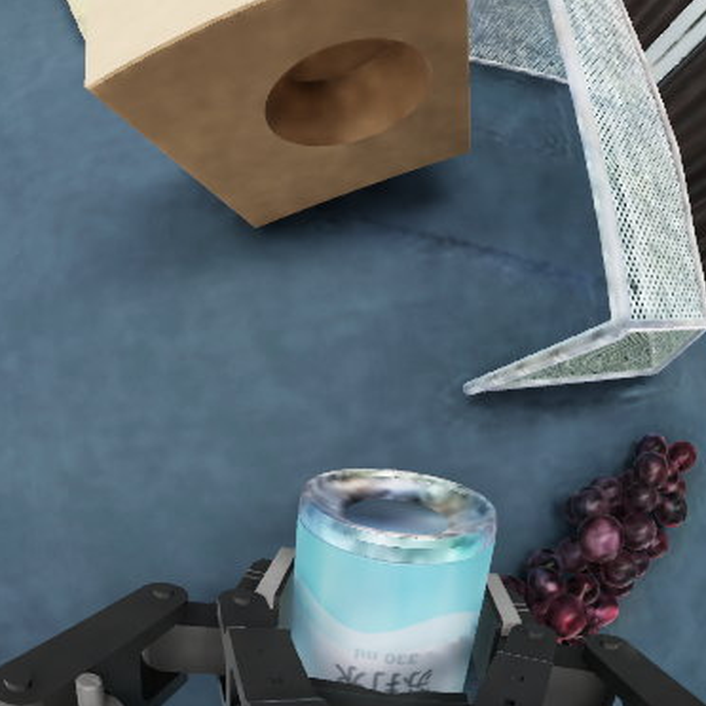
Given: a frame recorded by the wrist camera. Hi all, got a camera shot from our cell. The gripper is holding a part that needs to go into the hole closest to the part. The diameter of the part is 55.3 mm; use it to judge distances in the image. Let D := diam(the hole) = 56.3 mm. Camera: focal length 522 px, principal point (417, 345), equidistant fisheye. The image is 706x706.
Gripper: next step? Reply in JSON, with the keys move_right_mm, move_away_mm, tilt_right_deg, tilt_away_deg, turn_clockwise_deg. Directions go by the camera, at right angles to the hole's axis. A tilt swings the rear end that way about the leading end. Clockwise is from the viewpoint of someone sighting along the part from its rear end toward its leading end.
{"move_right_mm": 21.4, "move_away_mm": -1.3, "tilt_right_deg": 25, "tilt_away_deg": -12, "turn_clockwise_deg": 0}

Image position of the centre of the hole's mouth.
(350, 98)

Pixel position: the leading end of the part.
(400, 497)

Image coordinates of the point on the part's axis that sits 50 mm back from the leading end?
(380, 643)

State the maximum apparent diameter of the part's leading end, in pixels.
197 px

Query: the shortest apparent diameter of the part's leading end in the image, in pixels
67 px

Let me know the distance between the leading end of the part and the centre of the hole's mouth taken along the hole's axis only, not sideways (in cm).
12.28 cm

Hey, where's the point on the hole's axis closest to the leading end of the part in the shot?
(474, 474)

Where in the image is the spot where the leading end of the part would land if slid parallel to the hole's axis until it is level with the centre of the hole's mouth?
(287, 119)

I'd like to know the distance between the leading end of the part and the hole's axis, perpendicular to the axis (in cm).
2.15 cm
